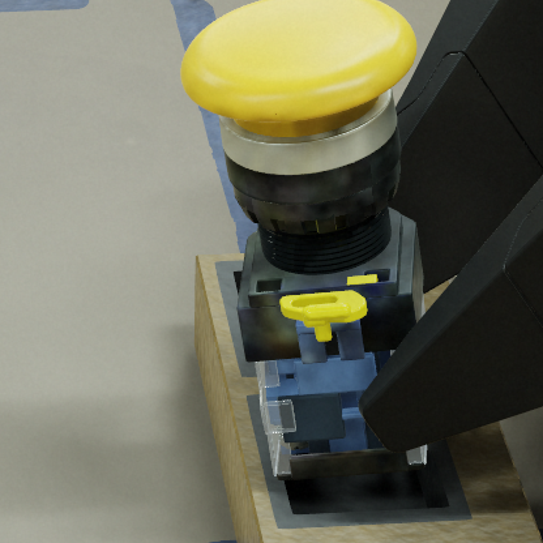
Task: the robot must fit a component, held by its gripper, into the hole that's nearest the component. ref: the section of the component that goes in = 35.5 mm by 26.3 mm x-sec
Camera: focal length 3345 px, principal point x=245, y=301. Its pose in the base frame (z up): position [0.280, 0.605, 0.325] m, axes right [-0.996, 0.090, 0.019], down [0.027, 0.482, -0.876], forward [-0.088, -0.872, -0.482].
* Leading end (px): x=354, y=423
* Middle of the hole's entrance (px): x=355, y=455
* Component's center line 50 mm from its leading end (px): x=315, y=175
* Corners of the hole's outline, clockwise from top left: x=265, y=406, x=415, y=399, x=450, y=507, x=292, y=514
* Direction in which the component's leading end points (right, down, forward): [0.15, 0.84, 0.51]
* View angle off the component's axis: 56.6°
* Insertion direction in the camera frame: [-0.02, 0.88, 0.48]
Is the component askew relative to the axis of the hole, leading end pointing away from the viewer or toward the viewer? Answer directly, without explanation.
Away
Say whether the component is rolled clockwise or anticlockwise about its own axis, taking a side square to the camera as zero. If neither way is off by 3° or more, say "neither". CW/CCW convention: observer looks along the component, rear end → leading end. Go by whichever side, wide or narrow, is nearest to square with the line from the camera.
Clockwise
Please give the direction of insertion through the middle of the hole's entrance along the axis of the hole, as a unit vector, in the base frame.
[0.00, 0.00, -1.00]
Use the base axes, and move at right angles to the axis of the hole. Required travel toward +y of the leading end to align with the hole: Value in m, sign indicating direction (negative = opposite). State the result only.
0.001
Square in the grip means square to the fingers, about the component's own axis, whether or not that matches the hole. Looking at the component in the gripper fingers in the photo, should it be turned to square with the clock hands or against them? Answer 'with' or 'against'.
against
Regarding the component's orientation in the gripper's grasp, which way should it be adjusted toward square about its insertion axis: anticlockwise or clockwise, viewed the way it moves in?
Anticlockwise
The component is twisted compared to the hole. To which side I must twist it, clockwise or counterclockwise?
Counterclockwise
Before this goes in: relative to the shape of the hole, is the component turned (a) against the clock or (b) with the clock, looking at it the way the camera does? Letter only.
b
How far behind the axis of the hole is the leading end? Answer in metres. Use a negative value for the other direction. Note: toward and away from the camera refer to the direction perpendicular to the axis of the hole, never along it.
0.001
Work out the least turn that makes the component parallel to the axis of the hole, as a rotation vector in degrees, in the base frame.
[2, -10, 0]
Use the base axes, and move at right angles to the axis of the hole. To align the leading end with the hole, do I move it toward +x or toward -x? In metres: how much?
0.000 m
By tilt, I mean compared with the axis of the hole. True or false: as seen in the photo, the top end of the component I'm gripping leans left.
True
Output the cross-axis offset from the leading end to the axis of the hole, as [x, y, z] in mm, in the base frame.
[-0.3, 0.6, 0.0]
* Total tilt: 9.8°
